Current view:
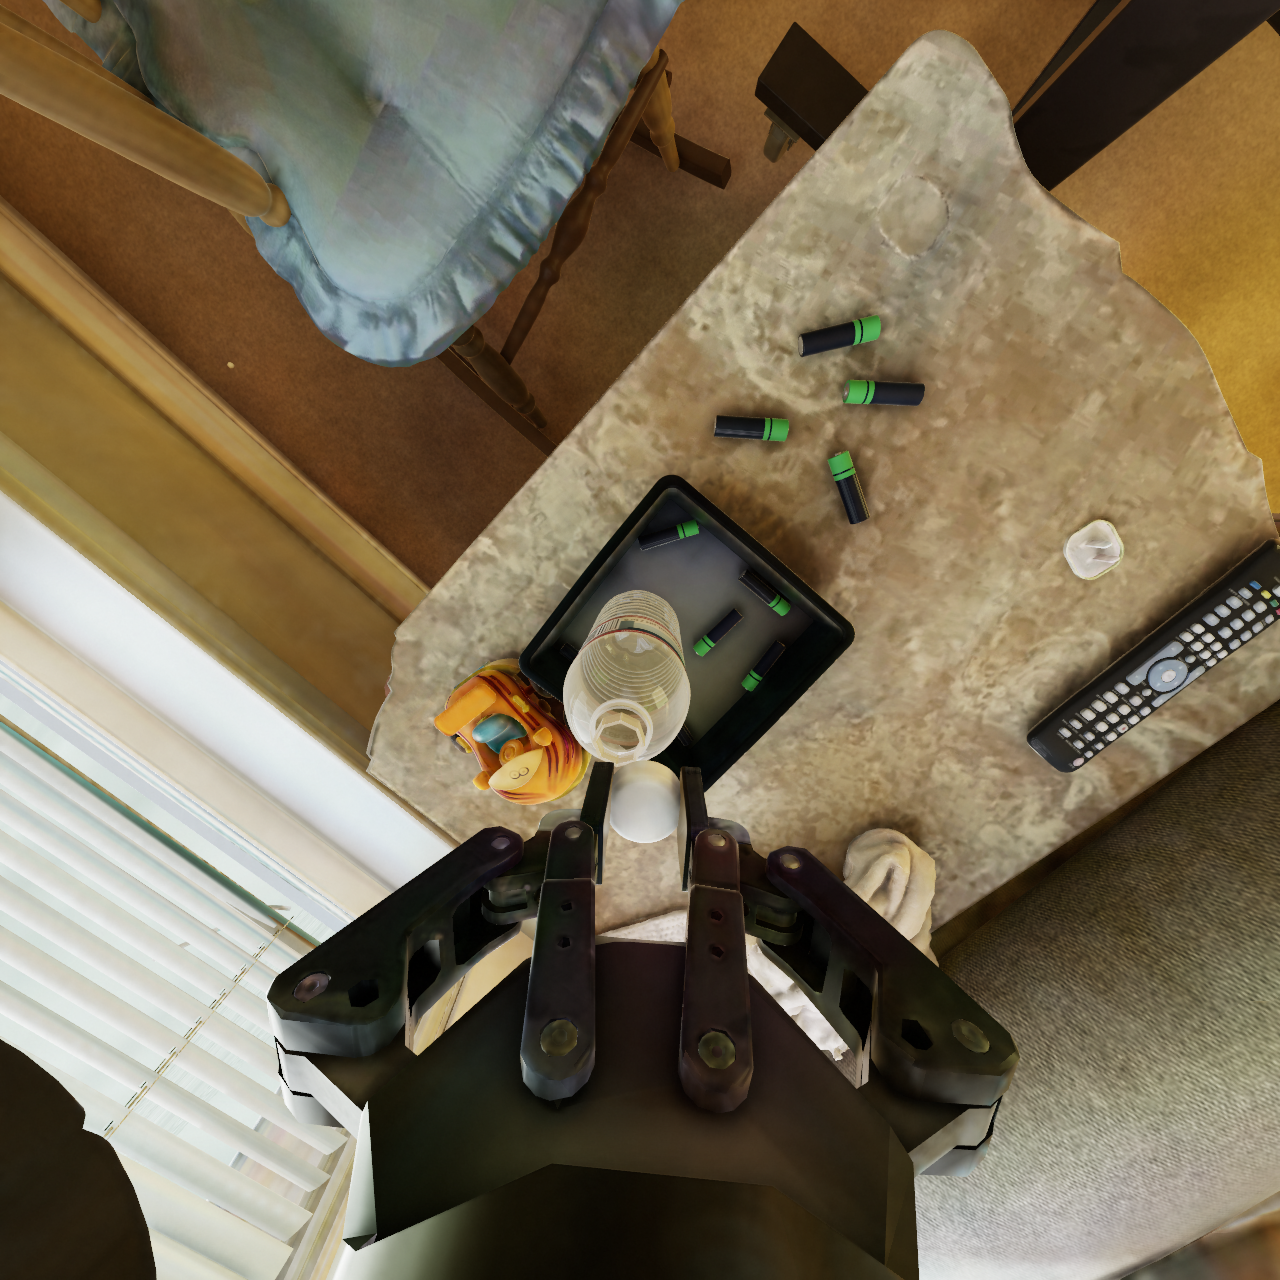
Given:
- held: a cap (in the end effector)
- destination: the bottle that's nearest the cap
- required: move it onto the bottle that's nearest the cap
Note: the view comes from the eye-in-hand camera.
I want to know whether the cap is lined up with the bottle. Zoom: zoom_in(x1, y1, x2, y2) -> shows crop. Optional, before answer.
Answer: zoom_in(570, 680, 760, 870)
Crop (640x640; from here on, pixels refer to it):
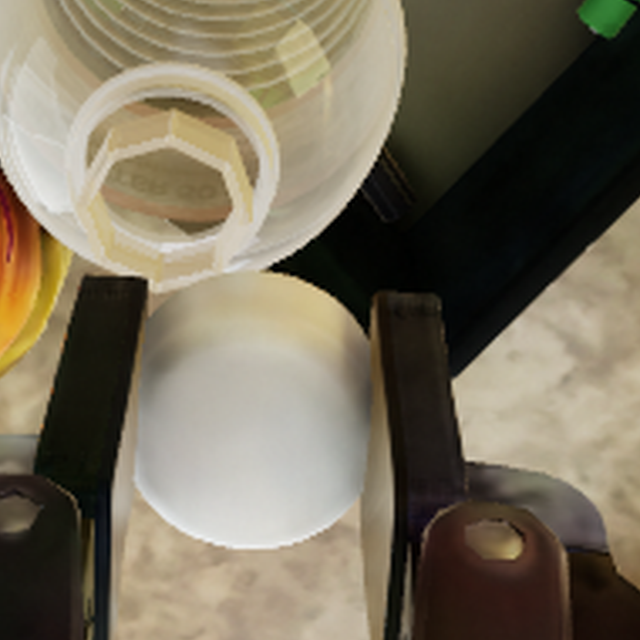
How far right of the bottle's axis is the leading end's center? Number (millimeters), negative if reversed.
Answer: 12.0
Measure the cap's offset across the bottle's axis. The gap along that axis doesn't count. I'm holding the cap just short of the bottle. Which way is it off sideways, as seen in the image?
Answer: Right.
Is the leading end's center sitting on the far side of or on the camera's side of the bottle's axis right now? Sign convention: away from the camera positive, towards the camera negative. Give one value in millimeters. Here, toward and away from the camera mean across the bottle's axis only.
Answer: 2.3
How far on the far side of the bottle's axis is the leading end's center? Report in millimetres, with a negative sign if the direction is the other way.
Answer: 2.3
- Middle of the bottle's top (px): [163, 215]
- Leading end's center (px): [252, 384]
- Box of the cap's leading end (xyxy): [125, 269, 378, 495]
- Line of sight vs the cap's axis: 31°
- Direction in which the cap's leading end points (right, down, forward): [0.03, -0.25, 0.97]
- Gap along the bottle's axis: 30.9 mm
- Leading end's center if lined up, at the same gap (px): [141, 353]
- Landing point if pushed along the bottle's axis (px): [259, 242]
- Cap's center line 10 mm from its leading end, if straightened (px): [249, 440]
